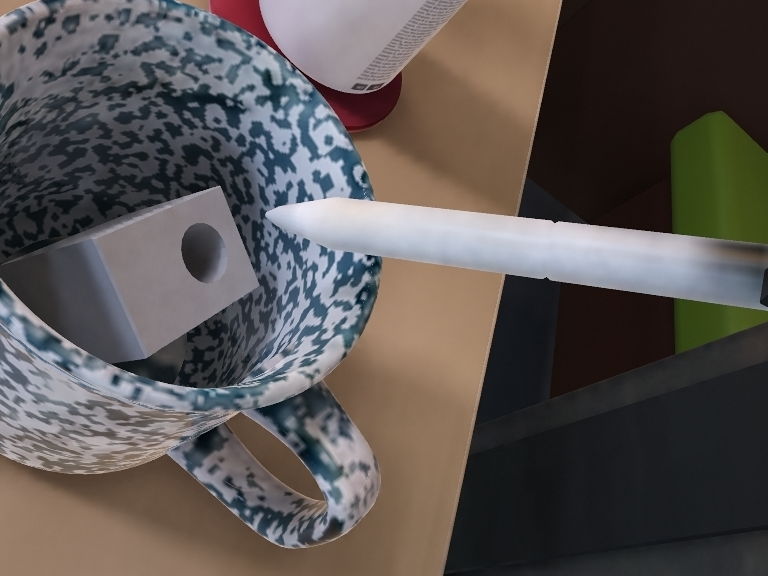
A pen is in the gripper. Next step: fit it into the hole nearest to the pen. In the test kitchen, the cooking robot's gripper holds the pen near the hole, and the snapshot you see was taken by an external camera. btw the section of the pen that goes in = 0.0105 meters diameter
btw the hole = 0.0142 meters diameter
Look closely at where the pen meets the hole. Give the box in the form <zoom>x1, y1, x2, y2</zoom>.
<zoom>120, 0, 540, 420</zoom>
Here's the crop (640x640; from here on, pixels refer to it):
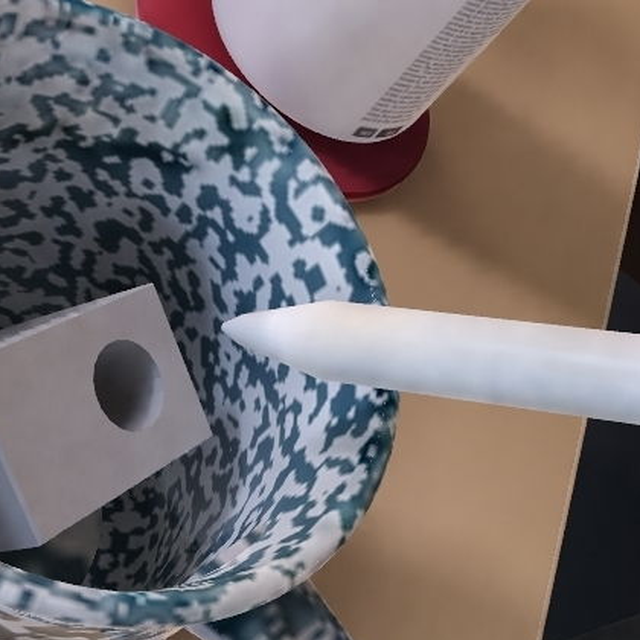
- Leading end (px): (224, 327)
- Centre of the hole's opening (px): (129, 385)
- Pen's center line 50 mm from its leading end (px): (579, 371)
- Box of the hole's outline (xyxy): [93, 339, 163, 431]
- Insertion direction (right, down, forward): [-0.83, 0.14, 0.53]
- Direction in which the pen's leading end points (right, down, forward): [-0.91, -0.14, 0.38]
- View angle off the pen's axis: 58 degrees

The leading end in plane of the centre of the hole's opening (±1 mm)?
No
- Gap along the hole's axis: 24.3 mm
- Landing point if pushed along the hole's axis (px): (101, 359)

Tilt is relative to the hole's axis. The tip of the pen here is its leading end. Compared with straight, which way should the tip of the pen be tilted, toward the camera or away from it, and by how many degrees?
Away from the camera, 6°

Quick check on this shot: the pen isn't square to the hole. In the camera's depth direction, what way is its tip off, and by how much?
Toward the camera, 6°

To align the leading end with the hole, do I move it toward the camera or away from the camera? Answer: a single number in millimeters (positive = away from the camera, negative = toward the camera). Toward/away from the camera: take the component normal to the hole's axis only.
4.1

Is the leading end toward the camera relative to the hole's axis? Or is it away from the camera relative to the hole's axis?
Toward

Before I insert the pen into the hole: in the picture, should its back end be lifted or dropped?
Lifted

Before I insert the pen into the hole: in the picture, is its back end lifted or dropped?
Dropped
